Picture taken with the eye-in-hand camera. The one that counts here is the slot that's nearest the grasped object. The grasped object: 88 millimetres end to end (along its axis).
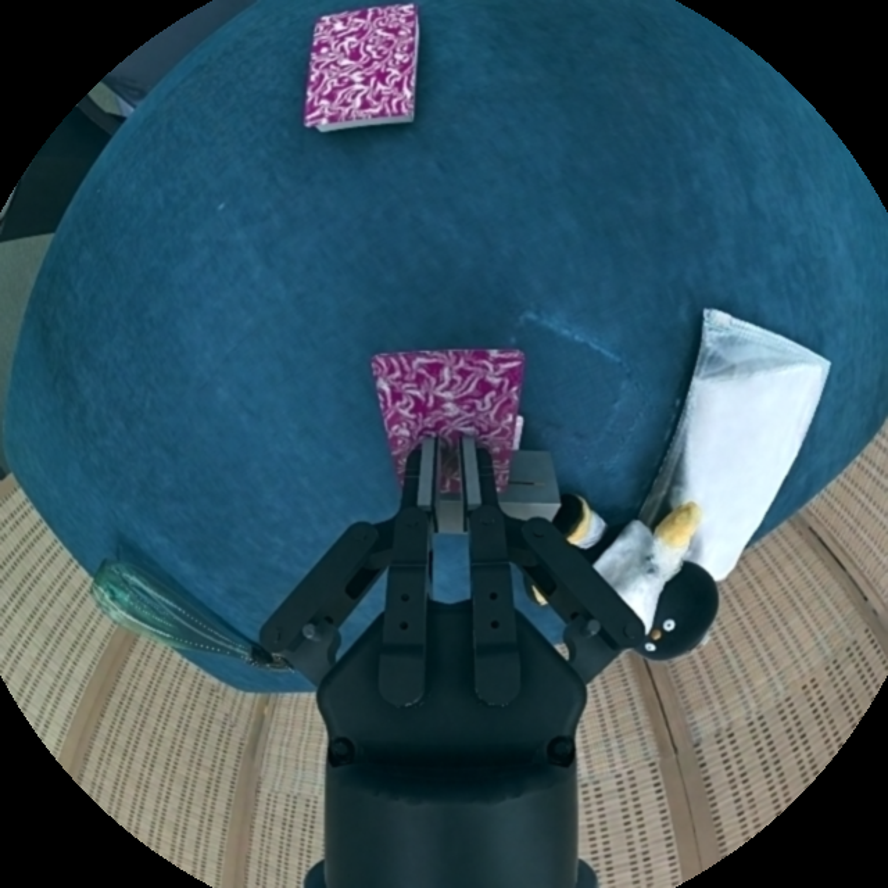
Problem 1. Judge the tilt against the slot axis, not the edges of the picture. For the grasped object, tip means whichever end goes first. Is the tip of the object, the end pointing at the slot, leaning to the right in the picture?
Yes
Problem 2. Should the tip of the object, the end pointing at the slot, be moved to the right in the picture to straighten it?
No
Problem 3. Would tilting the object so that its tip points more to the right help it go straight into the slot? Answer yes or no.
no
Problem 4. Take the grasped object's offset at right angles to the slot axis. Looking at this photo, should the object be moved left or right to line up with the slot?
It should be moved right.
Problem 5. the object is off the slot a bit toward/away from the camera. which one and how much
toward, 13.9 mm
